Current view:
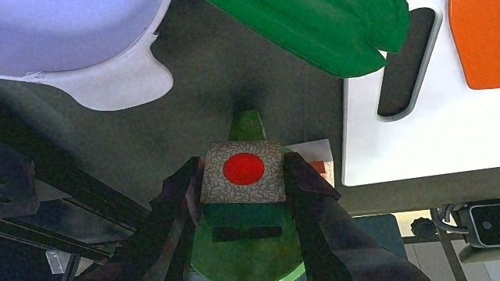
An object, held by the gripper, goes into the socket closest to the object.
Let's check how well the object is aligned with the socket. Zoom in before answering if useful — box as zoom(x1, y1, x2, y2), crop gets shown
zoom(180, 130, 320, 270)
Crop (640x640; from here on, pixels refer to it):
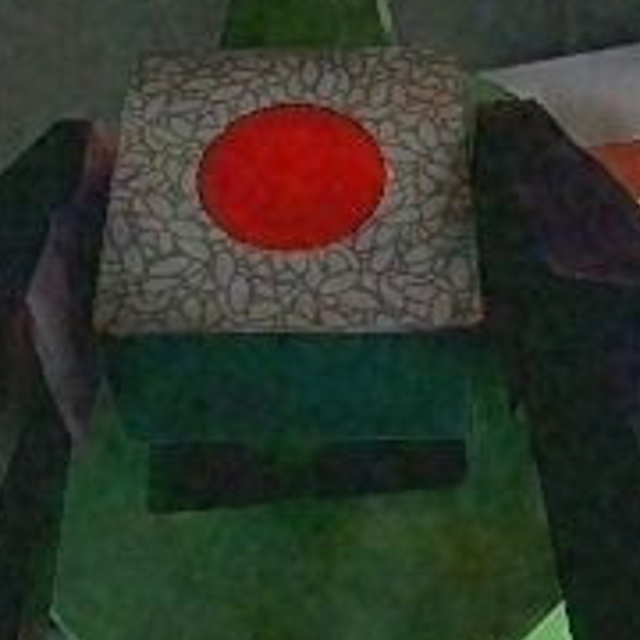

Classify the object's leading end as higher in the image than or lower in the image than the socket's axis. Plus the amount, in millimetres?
0.7 mm higher

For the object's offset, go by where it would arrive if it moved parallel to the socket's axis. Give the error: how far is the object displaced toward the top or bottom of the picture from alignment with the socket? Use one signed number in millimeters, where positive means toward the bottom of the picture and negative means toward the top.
-0.7 mm

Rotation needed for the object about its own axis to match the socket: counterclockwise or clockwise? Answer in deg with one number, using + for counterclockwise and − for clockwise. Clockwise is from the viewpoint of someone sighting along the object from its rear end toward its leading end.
-0.4

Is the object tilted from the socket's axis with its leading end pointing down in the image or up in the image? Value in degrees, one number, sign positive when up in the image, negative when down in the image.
-10.4

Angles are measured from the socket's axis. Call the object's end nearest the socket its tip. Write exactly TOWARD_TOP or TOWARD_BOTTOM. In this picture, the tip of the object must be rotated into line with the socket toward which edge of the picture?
TOWARD_TOP

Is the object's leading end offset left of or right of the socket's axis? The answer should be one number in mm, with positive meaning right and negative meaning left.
+3.3

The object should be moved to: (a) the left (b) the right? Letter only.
a

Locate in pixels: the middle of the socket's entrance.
(300, 339)

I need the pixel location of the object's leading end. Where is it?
(299, 291)

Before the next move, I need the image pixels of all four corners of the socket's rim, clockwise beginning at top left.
(163, 220), (443, 178), (468, 484), (145, 515)

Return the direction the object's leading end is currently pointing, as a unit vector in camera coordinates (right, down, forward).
[0.03, 0.71, 0.71]

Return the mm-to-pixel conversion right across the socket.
8.1

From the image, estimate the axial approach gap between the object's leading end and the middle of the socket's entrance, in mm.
11.6

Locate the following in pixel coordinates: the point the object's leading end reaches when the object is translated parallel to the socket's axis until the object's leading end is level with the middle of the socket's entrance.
(327, 330)

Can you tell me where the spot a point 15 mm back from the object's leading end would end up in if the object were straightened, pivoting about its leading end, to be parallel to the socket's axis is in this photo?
(256, 233)
